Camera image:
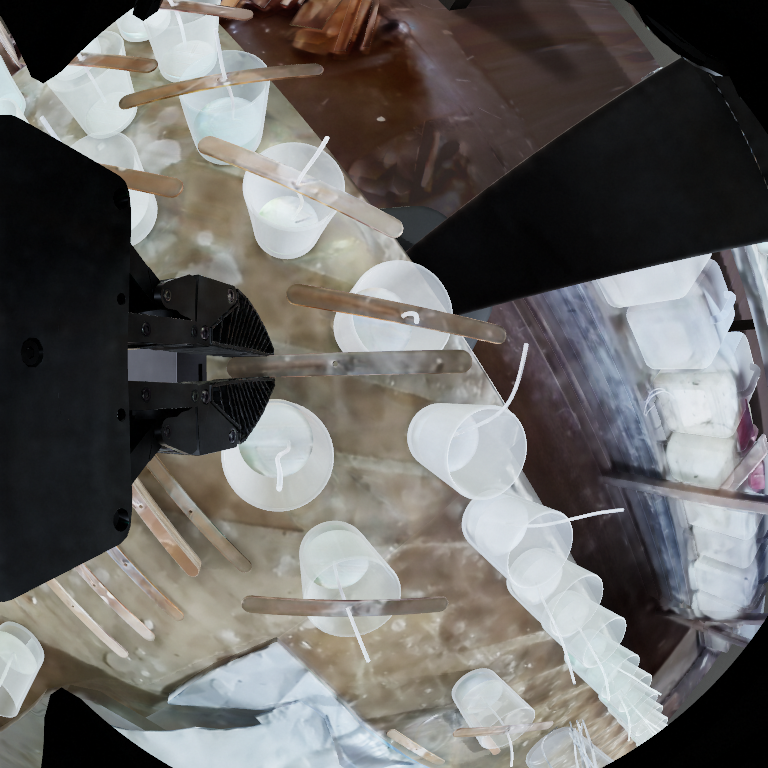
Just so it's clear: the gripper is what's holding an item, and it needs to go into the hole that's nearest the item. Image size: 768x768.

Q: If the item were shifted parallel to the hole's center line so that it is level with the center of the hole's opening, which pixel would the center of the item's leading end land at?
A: (202, 368)
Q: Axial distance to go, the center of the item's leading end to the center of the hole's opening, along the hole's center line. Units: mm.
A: 16.5 mm
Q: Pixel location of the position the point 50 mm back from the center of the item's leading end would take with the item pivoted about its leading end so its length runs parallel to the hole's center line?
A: (317, 365)
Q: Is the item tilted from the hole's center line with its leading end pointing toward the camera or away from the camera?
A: Toward
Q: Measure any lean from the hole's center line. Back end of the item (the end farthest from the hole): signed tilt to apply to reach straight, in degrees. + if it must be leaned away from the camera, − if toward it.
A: -7°
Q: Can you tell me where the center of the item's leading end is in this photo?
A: (227, 367)
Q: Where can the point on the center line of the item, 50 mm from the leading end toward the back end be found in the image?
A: (321, 364)
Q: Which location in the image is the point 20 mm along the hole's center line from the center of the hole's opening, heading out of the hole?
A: (230, 374)
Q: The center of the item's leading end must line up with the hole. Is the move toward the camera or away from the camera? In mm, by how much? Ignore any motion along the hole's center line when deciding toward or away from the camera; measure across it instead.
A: Toward, 1.6 mm
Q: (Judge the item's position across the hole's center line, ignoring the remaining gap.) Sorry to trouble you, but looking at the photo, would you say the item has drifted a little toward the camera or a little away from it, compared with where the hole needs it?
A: away
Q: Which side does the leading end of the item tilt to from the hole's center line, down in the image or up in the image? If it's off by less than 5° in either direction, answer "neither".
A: neither
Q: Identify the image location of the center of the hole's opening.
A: (200, 374)
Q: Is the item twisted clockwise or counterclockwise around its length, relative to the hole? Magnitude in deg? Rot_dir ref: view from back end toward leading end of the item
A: Clockwise, 1°
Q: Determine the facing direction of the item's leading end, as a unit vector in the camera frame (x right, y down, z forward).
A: [-0.99, 0.02, 0.10]
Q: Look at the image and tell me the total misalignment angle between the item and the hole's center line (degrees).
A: 7°
